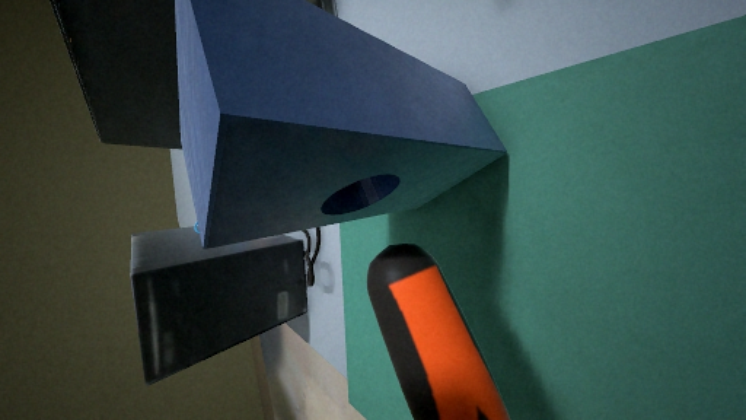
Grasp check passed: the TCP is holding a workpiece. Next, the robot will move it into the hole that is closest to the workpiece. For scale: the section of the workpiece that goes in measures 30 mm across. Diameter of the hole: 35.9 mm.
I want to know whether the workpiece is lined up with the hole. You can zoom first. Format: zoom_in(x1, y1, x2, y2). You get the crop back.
zoom_in(210, 80, 550, 420)
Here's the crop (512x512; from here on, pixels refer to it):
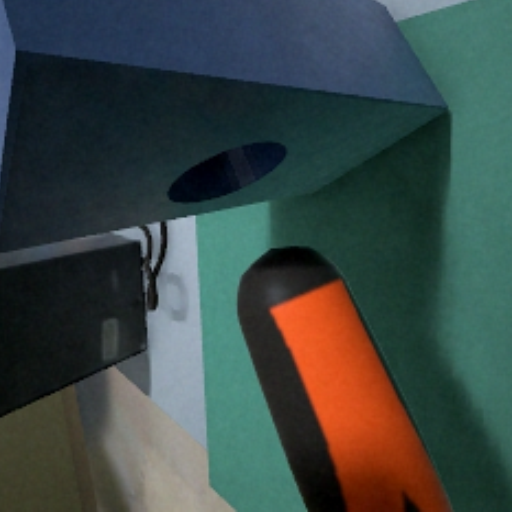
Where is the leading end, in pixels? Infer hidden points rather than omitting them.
[270, 248]
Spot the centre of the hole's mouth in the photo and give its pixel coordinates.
[228, 175]
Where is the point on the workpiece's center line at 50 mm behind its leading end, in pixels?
[357, 453]
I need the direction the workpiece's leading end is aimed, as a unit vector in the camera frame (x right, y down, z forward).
[-0.37, -0.88, 0.30]
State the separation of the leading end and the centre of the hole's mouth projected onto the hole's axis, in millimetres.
23.5 mm
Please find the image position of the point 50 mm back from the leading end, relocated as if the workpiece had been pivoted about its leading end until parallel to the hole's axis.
[354, 448]
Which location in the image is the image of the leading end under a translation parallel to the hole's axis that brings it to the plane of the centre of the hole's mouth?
[238, 172]
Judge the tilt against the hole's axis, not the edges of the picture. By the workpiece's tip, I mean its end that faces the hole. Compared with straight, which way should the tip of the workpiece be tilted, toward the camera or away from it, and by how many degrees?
Toward the camera, 3°
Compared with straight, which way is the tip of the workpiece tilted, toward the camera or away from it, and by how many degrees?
Away from the camera, 3°
